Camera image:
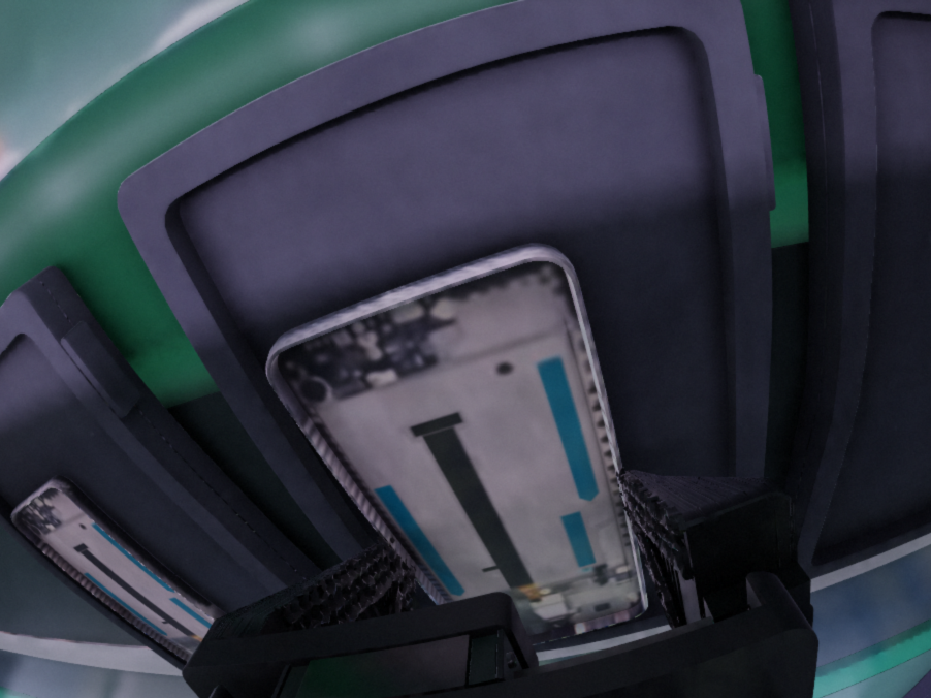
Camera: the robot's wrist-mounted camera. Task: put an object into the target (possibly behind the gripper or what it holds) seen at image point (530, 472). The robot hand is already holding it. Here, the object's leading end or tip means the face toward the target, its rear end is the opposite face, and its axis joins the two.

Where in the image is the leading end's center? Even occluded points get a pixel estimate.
(507, 512)
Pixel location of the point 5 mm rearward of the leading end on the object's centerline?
(508, 524)
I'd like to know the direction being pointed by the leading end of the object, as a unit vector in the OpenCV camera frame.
[-0.08, -0.60, 0.80]
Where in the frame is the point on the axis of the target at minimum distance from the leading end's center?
(532, 486)
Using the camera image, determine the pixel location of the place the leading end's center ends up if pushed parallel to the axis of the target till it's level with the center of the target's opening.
(506, 498)
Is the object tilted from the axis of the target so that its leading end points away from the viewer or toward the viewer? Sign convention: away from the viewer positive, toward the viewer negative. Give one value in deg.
-0.8
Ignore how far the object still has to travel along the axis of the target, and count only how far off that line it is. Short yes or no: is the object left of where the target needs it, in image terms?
Yes
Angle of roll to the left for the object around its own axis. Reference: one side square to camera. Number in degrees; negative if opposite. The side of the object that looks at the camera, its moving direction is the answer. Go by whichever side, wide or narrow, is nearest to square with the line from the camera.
11.8
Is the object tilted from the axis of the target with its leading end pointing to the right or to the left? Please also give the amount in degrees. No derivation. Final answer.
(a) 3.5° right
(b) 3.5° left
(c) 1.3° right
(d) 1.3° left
b
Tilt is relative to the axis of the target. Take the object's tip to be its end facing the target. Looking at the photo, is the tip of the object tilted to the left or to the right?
To the left.
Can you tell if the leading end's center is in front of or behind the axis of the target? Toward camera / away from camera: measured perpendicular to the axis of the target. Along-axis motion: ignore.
behind
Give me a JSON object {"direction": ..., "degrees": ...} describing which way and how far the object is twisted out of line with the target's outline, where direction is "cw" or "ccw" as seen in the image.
{"direction": "ccw", "degrees": 1.9}
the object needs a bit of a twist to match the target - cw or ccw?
cw
